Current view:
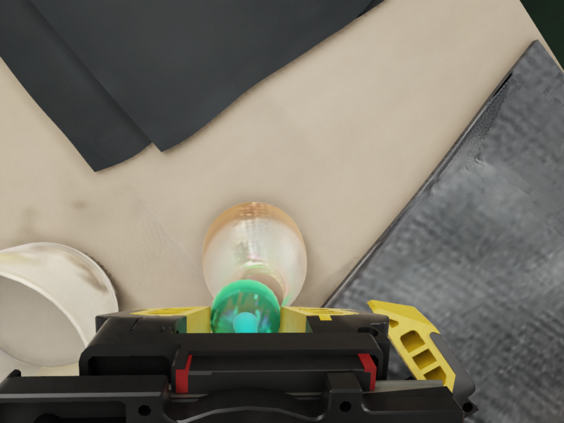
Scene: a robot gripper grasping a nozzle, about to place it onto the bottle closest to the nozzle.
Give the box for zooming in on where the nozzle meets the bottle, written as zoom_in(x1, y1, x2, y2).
zoom_in(180, 250, 300, 370)
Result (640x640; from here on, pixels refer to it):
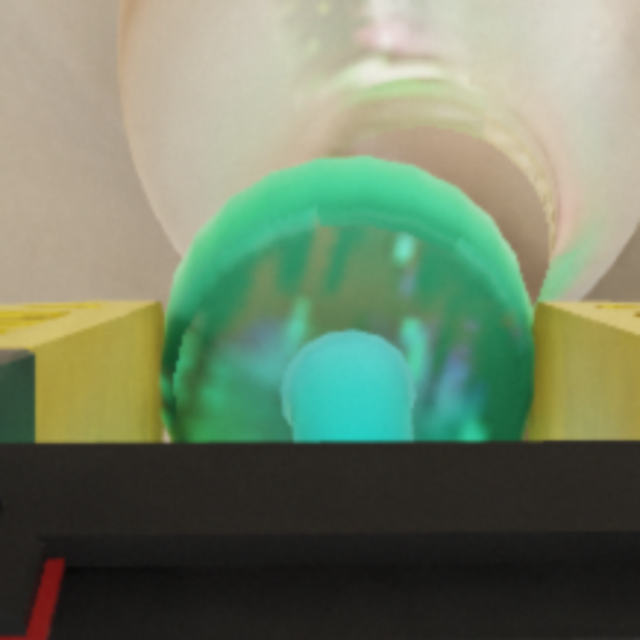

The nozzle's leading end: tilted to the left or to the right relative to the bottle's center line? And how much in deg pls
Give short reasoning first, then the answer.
Leading end at x=348, y=326
10 mm back along its center line: x=348, y=376
If it were straight, that would be at x=351, y=377
The difference has a component of 2.5 px to the left
At about 12.08 px/mm, that's 2.5 / 12.08 = 0.2 mm
Its tail end leans asin(0.2 / 10) = 1° that way, so its leading end points to the right
=> Right, 1°

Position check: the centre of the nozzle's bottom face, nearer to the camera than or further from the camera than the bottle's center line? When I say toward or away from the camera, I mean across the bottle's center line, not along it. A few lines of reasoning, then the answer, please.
Leading end at x=348, y=326, bottle at x=421, y=250
Gap along the axis ≈ 10.7 mm
Pushed straight on, it lands at x=346, y=276
Its miss has a component of 17.1 px further from the camera
Scale that way ≈ 10.15 px/mm
Offset = 17.1 / 10.15 = 1.7 mm
=> Further
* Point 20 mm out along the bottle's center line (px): x=434, y=344
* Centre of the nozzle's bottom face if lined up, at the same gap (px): x=428, y=298
